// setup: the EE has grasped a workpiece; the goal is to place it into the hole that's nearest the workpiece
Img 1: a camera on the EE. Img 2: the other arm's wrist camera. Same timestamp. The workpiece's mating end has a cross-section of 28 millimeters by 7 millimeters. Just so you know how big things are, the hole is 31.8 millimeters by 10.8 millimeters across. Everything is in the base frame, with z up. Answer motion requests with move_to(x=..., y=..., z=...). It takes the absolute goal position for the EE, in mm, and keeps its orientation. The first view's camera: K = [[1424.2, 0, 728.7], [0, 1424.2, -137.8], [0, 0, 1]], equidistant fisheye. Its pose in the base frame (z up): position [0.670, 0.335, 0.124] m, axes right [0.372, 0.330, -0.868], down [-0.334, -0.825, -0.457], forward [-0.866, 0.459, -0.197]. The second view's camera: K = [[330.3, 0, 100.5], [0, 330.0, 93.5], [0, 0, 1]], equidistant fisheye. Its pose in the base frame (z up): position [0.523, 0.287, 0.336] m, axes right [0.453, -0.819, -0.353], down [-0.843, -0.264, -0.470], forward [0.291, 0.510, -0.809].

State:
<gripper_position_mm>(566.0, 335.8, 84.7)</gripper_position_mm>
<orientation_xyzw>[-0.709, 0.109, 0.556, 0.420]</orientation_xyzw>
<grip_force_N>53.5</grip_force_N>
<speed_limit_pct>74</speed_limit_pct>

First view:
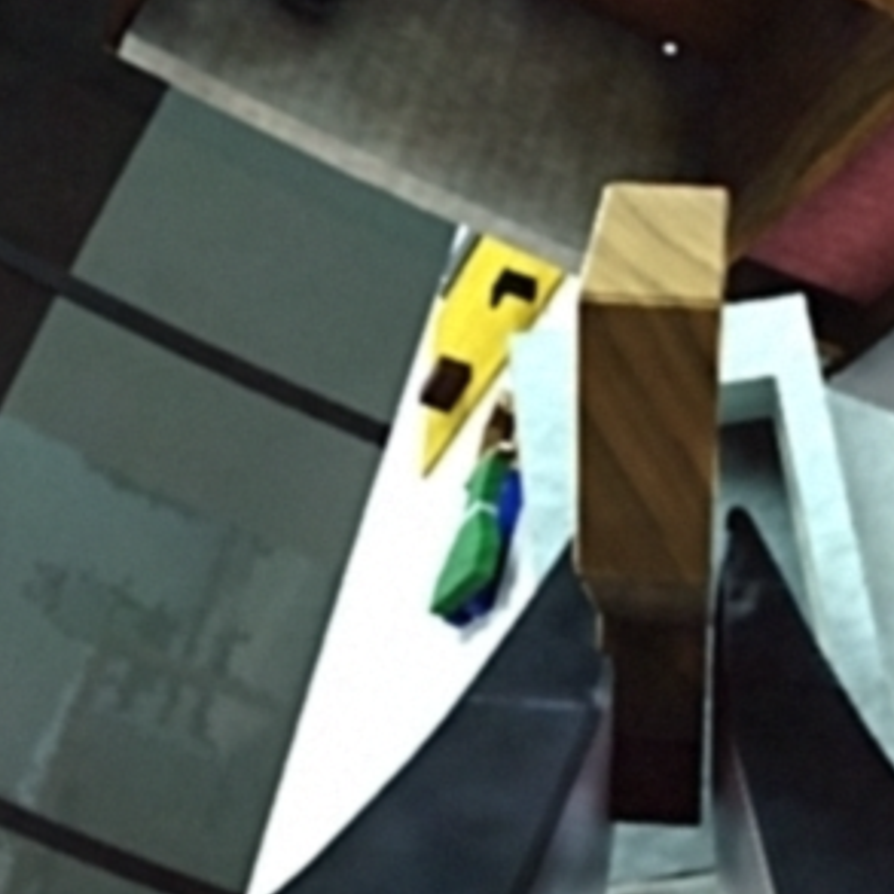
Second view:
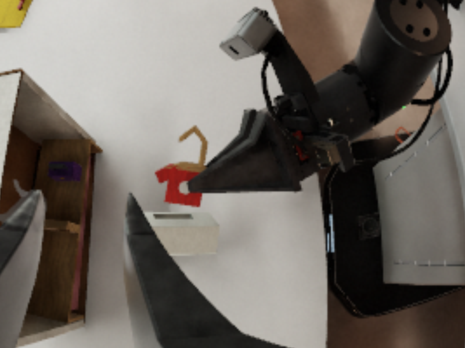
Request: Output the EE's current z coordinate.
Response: 84.7
